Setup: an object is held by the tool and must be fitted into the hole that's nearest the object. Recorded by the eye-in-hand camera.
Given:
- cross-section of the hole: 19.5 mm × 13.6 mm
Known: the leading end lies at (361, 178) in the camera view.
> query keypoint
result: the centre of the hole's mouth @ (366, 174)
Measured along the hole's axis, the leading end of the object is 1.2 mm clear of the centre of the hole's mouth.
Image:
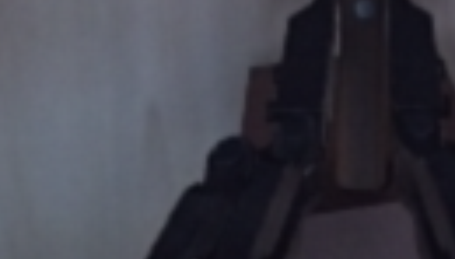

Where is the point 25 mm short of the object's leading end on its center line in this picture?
(361, 110)
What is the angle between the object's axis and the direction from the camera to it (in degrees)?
48
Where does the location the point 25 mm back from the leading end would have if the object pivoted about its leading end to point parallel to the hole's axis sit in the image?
(361, 110)
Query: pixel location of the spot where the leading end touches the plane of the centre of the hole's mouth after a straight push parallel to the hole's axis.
(361, 182)
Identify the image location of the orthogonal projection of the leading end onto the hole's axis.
(366, 171)
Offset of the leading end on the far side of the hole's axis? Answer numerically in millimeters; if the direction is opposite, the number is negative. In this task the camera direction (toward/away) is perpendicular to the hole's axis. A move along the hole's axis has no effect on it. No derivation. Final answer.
-2.9
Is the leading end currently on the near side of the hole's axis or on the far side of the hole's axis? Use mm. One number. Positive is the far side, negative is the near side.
-2.9
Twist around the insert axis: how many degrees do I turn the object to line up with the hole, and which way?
13°, counterclockwise
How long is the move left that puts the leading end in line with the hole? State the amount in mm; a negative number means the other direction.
-1.6
